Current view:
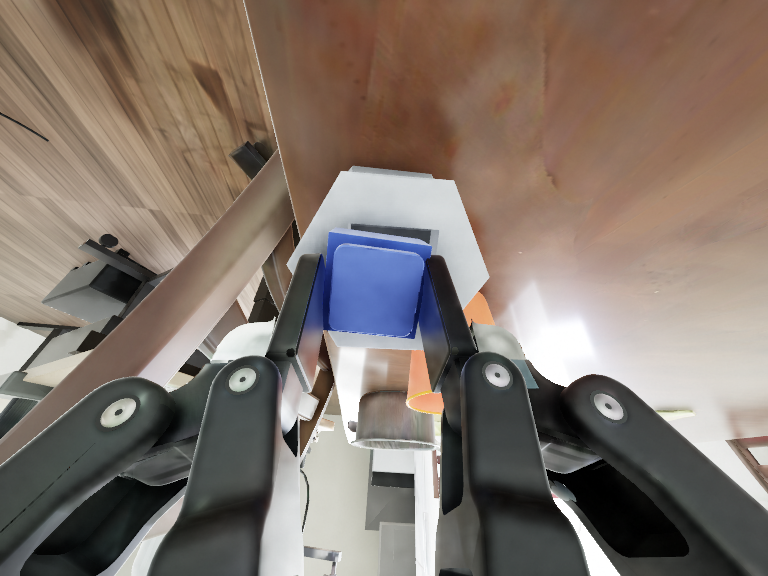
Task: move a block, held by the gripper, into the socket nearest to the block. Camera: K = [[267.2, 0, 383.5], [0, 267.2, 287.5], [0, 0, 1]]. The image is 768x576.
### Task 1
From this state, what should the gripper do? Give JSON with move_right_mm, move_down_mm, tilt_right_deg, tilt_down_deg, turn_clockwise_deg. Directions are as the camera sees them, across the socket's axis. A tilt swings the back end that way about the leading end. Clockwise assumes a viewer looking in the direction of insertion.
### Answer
{"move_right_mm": 6.8, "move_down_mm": -0.6, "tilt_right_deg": -2, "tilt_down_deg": 2, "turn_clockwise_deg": -4}
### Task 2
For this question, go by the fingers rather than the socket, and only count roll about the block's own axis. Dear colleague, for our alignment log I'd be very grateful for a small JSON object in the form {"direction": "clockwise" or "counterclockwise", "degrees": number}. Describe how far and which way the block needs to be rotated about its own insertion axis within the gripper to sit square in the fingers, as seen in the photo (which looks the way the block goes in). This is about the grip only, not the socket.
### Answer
{"direction": "counterclockwise", "degrees": 6}
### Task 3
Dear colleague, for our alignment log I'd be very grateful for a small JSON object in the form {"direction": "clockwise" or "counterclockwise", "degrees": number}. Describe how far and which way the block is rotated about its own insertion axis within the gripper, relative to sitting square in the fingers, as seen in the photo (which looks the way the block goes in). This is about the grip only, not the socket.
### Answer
{"direction": "clockwise", "degrees": 6}
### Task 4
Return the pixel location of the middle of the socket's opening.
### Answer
(390,271)
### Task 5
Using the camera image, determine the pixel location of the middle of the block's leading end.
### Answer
(373,274)
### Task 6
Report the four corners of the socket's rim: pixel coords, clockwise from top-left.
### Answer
(347,223), (439,229), (428,314), (345,309)
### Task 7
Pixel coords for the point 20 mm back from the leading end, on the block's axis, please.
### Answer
(374,290)
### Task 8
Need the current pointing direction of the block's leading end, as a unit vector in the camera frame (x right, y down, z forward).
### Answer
[-0.07, -0.28, 0.96]
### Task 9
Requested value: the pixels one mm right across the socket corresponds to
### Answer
2.5
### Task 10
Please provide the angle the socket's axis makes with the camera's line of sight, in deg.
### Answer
15 deg
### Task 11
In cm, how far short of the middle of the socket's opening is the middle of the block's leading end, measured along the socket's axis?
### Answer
0.28 cm
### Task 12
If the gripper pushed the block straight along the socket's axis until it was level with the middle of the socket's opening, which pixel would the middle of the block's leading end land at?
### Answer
(373,273)
